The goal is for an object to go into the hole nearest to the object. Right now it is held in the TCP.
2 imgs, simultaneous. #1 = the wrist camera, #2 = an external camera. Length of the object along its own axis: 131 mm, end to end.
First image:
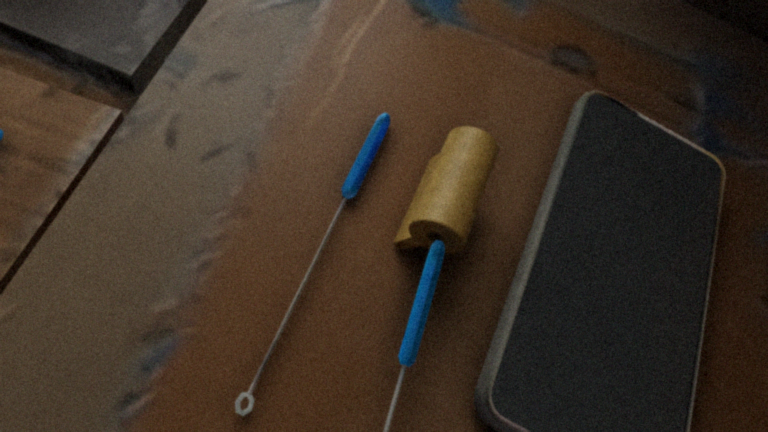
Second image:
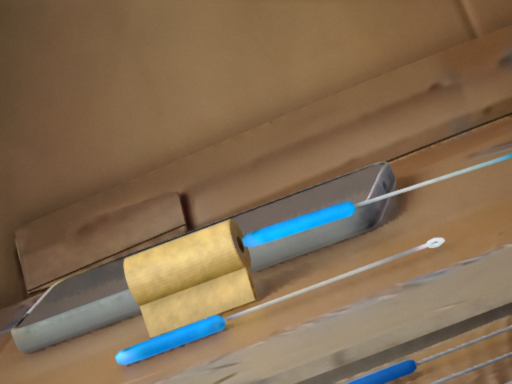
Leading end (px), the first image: (439, 241)
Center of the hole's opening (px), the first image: (435, 237)
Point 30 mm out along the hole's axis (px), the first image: (406, 311)
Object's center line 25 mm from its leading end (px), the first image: (421, 307)
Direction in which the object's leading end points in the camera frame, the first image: [0.29, -0.86, 0.41]
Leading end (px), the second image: (242, 242)
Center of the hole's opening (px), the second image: (240, 244)
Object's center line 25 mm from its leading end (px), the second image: (304, 222)
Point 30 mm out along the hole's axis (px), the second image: (312, 217)
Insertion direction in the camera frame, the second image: [-0.92, 0.34, 0.21]
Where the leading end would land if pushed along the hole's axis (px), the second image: (241, 243)
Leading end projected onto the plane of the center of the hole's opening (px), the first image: (440, 240)
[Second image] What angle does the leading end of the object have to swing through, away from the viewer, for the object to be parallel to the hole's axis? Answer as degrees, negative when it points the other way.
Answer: 7
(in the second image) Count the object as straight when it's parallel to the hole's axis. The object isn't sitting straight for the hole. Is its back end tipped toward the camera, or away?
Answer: Away
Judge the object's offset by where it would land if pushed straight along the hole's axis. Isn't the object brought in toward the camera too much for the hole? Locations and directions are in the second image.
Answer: No
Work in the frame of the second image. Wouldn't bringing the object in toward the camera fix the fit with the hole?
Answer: Yes
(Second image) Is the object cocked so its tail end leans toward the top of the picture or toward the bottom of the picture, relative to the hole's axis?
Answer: Down
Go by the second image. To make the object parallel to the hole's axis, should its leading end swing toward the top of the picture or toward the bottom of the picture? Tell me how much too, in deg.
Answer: 2° down
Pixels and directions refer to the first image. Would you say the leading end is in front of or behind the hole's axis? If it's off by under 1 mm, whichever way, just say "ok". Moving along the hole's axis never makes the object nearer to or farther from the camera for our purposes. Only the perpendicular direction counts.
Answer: ok
